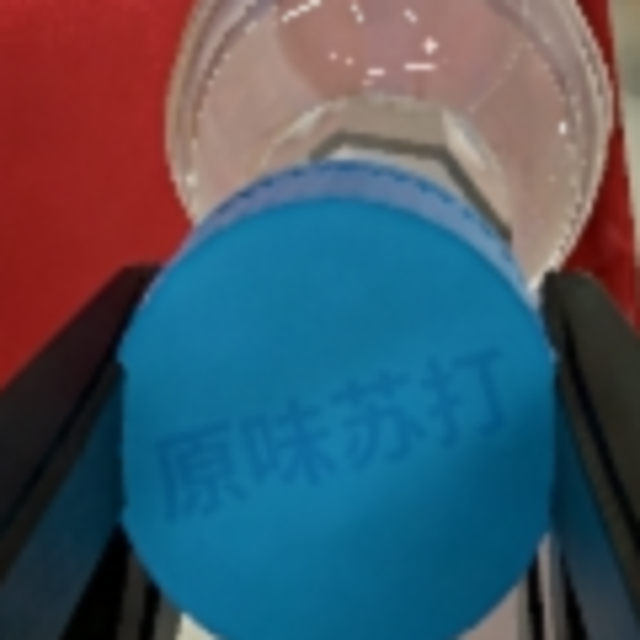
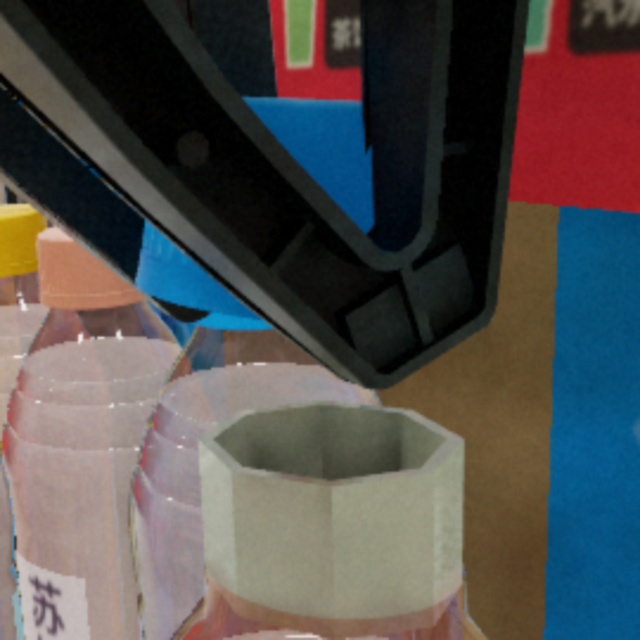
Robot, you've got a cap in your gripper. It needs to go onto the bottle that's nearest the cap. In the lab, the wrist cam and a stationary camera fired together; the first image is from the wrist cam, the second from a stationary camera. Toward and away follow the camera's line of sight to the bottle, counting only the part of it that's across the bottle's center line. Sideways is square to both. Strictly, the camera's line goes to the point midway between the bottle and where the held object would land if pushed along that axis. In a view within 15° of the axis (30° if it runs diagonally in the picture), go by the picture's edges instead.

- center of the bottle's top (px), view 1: [373, 266]
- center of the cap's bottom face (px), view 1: [343, 360]
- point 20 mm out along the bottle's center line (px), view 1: [365, 356]
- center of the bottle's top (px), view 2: [325, 438]
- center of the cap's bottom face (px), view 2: [290, 296]
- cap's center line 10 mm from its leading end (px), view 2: [304, 198]
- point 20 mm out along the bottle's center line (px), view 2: [320, 252]
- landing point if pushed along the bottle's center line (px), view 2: [295, 437]
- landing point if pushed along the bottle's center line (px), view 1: [352, 290]

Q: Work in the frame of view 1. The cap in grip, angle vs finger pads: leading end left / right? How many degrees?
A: 1 degree left

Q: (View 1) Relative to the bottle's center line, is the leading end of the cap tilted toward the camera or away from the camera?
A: away

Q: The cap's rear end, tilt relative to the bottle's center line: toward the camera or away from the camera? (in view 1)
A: toward

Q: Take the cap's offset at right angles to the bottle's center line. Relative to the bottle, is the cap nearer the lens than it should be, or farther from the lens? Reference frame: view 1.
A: Farther

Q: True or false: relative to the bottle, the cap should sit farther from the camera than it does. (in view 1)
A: False

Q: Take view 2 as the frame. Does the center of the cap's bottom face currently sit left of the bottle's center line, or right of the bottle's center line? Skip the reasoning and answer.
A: left
